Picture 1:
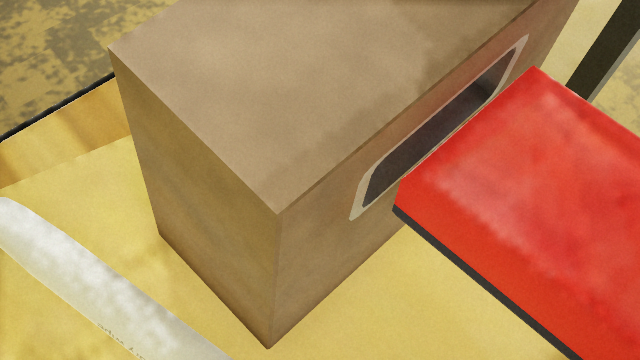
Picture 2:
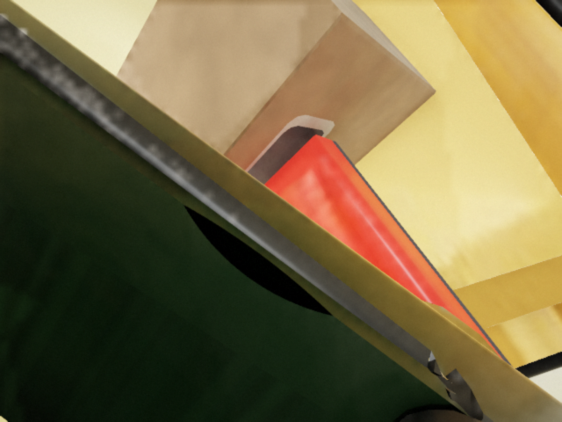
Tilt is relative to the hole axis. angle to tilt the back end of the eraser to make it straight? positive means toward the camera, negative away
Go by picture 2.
-4°

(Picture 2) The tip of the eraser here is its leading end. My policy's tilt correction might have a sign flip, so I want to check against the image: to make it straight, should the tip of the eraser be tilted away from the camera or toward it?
The tip should be tilted toward the camera.

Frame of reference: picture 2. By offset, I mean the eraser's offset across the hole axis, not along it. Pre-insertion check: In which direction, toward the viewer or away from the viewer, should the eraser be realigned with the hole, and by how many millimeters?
Away from the viewer, 0.6 mm

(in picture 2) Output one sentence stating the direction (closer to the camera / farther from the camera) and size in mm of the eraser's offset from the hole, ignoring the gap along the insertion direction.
The eraser is 0.6 mm closer to the camera.

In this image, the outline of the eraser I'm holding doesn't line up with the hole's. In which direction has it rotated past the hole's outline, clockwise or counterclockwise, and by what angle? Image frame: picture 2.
Clockwise, 3°.

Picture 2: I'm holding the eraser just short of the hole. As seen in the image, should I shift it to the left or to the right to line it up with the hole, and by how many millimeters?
To the left, 3.2 mm

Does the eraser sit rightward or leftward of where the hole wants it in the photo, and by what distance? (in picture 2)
Rightward, 3.2 mm

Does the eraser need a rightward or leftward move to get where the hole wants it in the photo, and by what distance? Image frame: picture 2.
Leftward, 3.2 mm
